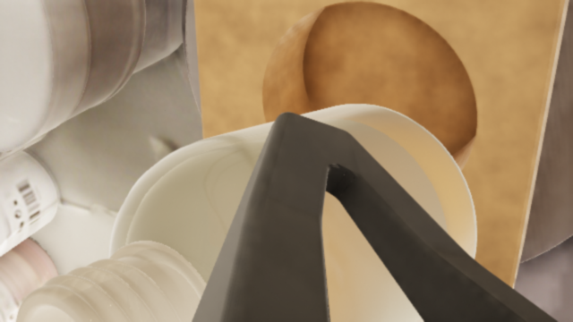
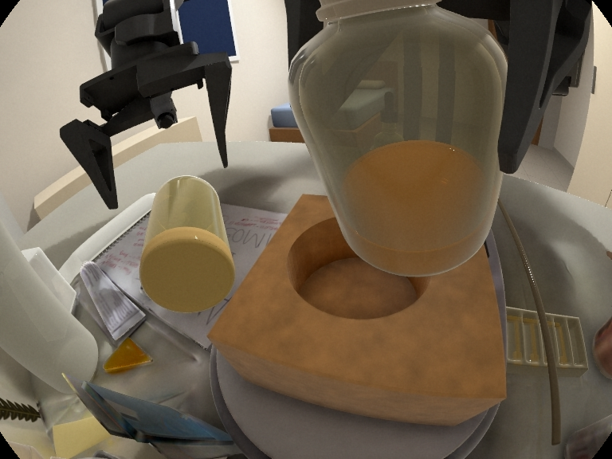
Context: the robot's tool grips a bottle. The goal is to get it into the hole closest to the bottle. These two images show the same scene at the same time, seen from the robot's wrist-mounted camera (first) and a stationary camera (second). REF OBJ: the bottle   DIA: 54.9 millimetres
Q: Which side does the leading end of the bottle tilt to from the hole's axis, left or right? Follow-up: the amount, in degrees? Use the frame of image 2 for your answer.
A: 10° right

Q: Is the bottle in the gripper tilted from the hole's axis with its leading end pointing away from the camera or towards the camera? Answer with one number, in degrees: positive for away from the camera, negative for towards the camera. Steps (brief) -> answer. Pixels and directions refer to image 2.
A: If it were straight, the bottle would be seen about 57° from end-on
It's seen about 43° from end-on
Its back end leans 57 - 43 = 14° towards the camera, so its leading end points away from the camera
=> +14

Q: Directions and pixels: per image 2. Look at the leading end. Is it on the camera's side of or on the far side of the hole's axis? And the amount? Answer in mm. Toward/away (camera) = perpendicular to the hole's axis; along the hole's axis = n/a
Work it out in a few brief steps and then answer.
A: Image 2: leading end at (415, 212), hole at (360, 255)
Image 1: leading end at (373, 214), hole at (362, 113)
Let g be the gap along the axis, d the offset away from image 2's camera, and s the offset to the right in image 2
s ≈ 18.9 mm
In image 2 it looks 15.7 mm out along the axis: 0.72 g + 0.68 d - 0.09 s = 15.7
In image 1 it looks 16.7 mm out along the axis: 0.47 g - 0.53 d + 0.71 s = 16.7
Solving: g = 16.3 mm, d = 8.3 mm
=> 8.3 mm to the far side
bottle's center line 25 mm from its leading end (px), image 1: (312, 245)
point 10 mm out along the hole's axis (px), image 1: (349, 127)
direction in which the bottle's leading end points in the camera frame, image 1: [0.61, -0.20, 0.77]
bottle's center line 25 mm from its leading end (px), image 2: (410, 154)
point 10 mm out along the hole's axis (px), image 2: (360, 235)
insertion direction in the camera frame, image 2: [0.11, 0.79, 0.60]
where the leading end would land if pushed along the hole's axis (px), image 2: (409, 247)
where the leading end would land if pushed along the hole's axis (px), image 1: (391, 184)

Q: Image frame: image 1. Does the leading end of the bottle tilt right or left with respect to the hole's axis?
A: right
